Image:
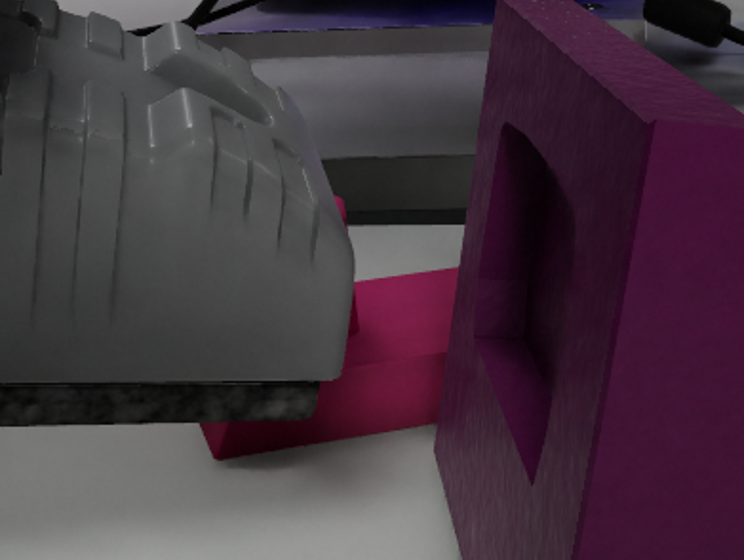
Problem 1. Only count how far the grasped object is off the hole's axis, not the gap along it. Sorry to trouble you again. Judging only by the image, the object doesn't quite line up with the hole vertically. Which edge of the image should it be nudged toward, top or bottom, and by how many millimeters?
Bottom, 5.6 mm
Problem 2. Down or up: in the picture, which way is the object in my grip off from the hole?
up
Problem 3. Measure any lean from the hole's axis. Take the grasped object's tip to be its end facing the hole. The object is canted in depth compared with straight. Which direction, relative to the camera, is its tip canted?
Away from the camera
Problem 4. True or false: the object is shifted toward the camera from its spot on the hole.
False
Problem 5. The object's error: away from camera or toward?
Away from the camera.
